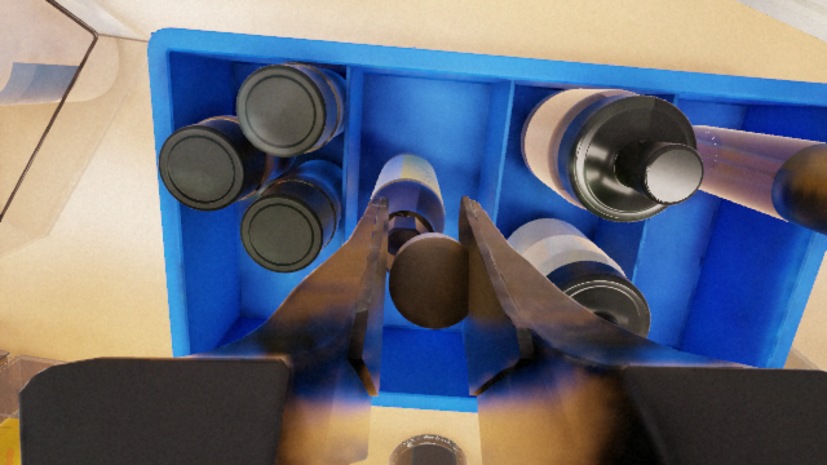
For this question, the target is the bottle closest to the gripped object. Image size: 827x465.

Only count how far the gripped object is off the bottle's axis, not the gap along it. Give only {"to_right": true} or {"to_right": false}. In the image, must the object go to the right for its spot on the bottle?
{"to_right": false}
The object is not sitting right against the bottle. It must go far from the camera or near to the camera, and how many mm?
Far from the camera, by 1.2 mm.
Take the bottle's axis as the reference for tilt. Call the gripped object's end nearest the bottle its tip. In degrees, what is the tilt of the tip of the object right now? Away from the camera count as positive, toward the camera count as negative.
+13°
